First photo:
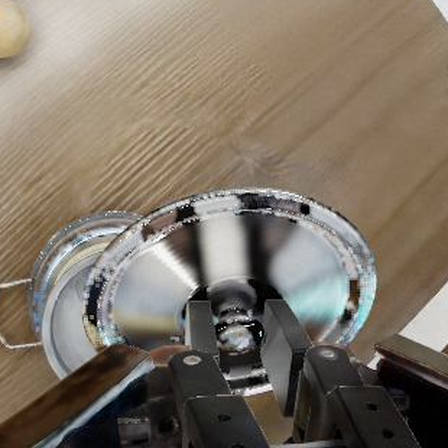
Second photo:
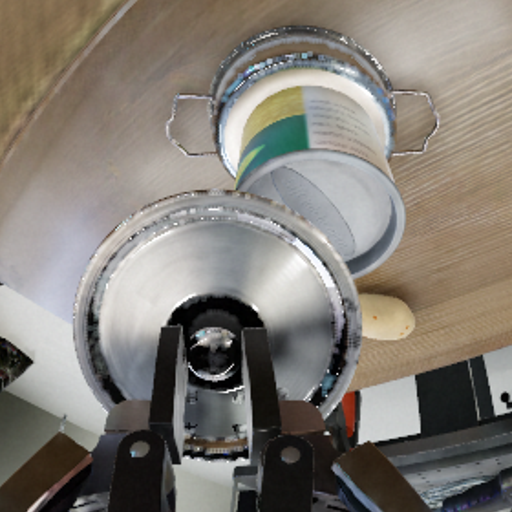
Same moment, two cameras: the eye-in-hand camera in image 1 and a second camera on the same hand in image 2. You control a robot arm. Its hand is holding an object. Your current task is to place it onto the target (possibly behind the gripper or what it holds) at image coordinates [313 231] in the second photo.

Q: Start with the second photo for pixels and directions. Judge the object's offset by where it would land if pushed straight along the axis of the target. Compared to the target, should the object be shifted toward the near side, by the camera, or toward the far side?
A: Toward the near side, 13.3 mm.

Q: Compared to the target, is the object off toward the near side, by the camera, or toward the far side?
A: Toward the far side, 13.3 mm.

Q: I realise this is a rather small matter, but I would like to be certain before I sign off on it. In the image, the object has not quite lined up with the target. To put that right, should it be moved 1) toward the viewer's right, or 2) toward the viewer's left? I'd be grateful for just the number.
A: 1

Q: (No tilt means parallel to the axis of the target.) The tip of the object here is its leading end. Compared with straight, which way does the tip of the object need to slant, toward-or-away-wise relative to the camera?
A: Toward the camera

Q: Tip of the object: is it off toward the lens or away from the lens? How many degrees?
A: Away from the lens, 36.2°

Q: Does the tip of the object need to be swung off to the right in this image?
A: Yes.
